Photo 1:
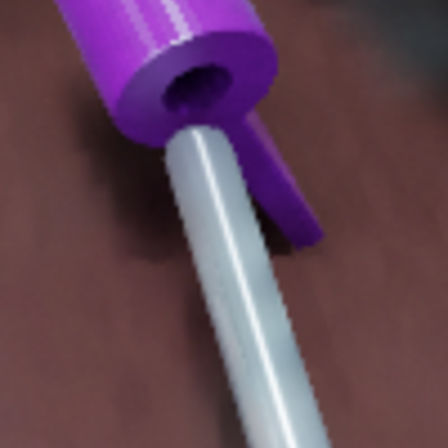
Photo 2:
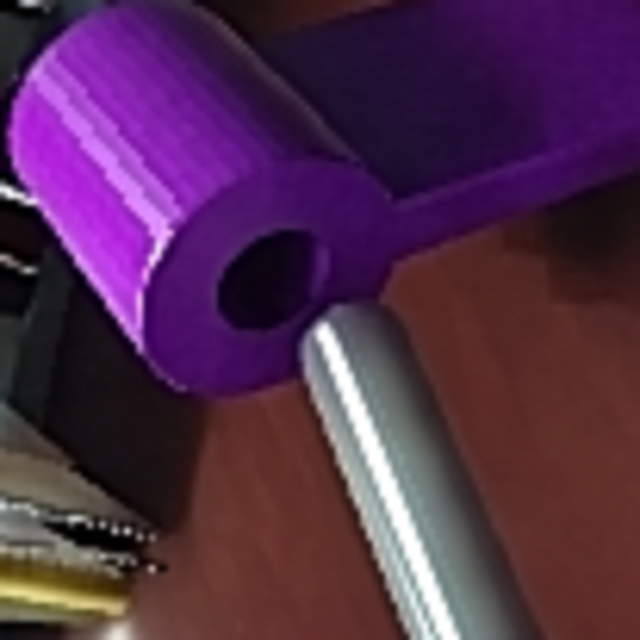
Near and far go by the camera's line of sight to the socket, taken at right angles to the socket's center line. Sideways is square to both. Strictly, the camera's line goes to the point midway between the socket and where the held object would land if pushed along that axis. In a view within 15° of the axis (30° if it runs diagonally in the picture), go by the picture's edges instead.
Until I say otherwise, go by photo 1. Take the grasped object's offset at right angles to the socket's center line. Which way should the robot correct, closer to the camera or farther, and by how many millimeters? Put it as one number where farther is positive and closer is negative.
-5.2 mm

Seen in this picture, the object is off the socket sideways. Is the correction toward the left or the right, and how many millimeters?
Toward the right, 3.9 mm

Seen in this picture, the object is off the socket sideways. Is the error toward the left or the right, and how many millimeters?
Toward the left, 3.9 mm

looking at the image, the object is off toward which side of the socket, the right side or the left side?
the left side

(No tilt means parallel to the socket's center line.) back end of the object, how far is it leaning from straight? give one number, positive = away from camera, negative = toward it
-11°

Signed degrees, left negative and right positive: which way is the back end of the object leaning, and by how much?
-7°
